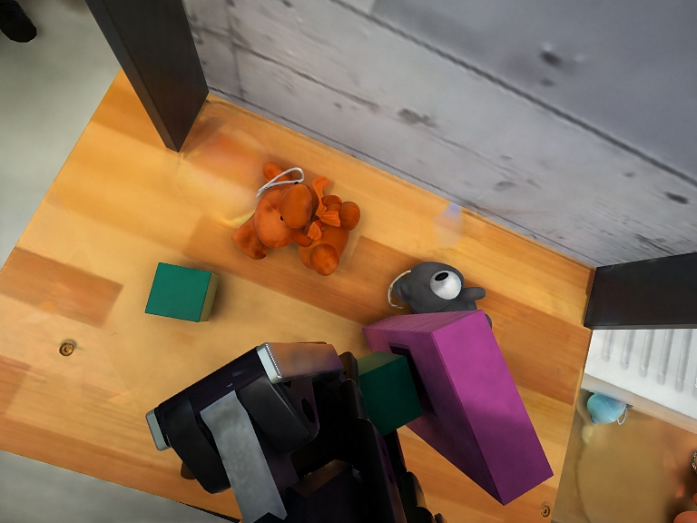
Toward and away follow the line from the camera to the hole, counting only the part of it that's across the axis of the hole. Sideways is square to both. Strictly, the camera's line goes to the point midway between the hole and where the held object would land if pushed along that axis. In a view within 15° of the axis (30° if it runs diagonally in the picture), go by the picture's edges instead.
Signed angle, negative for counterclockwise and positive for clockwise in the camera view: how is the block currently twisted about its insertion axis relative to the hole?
5.0°
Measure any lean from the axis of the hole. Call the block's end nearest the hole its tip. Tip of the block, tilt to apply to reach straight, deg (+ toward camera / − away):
11.9°
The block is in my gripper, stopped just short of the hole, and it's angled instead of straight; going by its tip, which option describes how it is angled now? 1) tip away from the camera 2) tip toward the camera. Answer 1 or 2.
1
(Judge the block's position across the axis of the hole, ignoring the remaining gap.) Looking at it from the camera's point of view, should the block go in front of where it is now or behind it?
front
